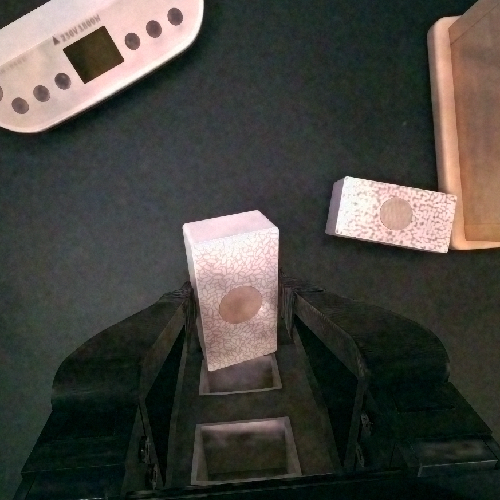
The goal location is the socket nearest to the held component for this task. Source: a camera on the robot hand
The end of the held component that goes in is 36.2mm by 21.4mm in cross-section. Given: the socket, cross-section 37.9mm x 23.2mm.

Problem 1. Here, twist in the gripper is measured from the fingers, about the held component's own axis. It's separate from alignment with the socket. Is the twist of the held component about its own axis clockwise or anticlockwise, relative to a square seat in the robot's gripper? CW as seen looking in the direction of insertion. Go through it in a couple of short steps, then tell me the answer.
Across its leading end, its midline runs from (203, 356) to (268, 337)
Square in the fingers, that would run from (202, 349) to (271, 344)
So it's rolled about 15° anticlockwise
Answer: Anticlockwise

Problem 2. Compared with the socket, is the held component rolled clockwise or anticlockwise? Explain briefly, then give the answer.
Across its leading end, its midline runs from (203, 356) to (268, 337)
Matched to the socket, that would run from (203, 349) to (271, 344)
So it's rolled about 16° anticlockwise
Answer: Anticlockwise

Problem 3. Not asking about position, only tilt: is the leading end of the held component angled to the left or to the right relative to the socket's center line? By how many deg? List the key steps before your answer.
Leading end at (237, 346)
50 mm back along its center line: (231, 266)
If it were straight, that would be at (228, 259)
The difference has a component of 1.7 px to the right
At about 2.19 px/mm, that's 1.7 / 2.19 = 0.8 mm
Its back end leans asin(0.8 / 50) = 1° that way, so its leading end points to the left
Answer: 1° left

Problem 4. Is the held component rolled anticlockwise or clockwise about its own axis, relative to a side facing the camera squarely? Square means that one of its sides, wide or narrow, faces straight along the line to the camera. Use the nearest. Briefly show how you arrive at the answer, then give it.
Across its leading end, its midline runs from (203, 356) to (268, 337)
Square to the camera, that would run from (202, 349) to (271, 344)
So it's rolled about 16° anticlockwise
Answer: Anticlockwise

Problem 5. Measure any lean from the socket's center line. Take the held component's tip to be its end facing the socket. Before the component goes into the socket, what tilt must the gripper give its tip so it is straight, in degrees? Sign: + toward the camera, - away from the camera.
+7°

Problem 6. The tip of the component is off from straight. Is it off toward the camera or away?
away

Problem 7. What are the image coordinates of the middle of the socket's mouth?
(239, 373)

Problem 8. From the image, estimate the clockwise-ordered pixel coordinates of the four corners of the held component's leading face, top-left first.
(199, 342), (261, 324), (277, 351), (208, 373)

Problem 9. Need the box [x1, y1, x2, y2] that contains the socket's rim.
[202, 355, 278, 394]

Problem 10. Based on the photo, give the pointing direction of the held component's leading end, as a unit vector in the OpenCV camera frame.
[0.06, 0.89, 0.46]

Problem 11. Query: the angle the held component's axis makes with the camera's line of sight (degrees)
43

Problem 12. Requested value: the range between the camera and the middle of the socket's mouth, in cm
18.1 cm

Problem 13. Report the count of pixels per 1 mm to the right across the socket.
1.9

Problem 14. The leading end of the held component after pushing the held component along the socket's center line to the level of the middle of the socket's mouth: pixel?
(239, 372)

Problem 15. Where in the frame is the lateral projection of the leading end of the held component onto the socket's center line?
(236, 348)
